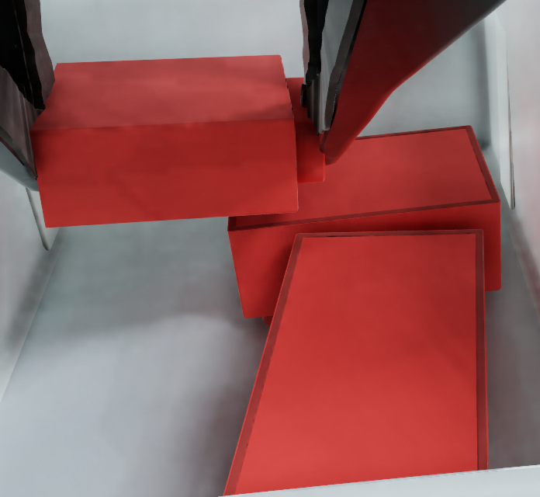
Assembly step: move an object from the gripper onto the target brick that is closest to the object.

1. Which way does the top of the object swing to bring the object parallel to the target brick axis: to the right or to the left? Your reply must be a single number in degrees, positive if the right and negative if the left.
-5

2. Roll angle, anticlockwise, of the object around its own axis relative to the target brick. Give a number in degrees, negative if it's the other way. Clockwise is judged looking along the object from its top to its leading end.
4

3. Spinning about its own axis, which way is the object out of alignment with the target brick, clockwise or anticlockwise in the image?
It's out anticlockwise.

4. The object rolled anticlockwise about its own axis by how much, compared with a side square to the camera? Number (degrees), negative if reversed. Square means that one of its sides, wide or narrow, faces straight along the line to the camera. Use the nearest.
-4

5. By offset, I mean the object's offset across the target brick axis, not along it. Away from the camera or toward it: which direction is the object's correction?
Away from the camera.

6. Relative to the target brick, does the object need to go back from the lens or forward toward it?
Back from the lens, 11.9 mm.

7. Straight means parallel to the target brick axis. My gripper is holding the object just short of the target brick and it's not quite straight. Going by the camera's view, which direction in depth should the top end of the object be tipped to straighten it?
Toward the camera

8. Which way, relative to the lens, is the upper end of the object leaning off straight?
Away from the lens

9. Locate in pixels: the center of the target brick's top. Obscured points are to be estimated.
[358, 173]

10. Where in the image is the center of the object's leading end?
[177, 178]

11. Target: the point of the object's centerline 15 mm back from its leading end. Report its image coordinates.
[168, 93]

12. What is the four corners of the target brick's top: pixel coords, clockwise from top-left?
[232, 148], [471, 123], [502, 202], [225, 232]

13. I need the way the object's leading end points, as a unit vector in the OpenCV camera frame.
[-0.01, 0.88, 0.48]

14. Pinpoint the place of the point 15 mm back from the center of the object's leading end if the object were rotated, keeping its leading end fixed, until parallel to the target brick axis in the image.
[159, 96]

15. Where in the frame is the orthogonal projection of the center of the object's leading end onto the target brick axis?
[354, 123]

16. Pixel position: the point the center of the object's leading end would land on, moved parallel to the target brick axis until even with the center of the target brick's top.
[188, 230]
